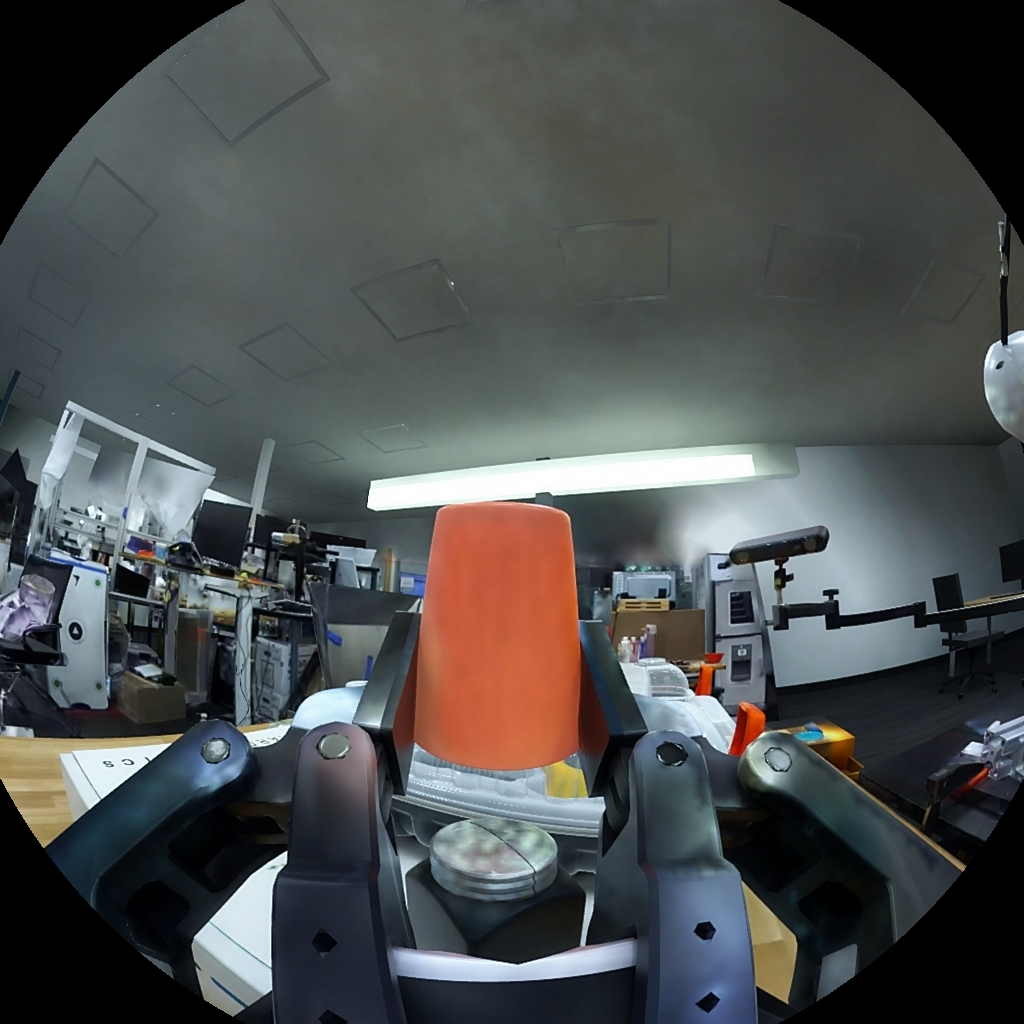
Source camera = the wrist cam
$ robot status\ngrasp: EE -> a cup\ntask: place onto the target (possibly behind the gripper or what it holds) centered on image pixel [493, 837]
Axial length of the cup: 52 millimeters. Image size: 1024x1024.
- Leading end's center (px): (496, 733)
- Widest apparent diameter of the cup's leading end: 174 px
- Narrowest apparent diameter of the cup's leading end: 68 px
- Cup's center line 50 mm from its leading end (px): (502, 521)
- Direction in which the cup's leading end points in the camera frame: [-0.03, 0.99, -0.14]

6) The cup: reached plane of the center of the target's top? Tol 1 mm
No
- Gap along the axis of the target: 2.76 cm
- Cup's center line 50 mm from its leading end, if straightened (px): (502, 526)
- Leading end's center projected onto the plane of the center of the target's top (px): (493, 830)

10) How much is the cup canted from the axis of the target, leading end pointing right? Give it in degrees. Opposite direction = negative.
0

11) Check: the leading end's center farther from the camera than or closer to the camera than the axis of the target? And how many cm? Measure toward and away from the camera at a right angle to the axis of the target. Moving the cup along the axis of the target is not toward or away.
Farther, 0.39 cm

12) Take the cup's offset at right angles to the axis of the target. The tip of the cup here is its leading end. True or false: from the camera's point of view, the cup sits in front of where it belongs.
False

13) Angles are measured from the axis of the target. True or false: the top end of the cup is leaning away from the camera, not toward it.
False

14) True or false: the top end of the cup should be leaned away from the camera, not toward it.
True
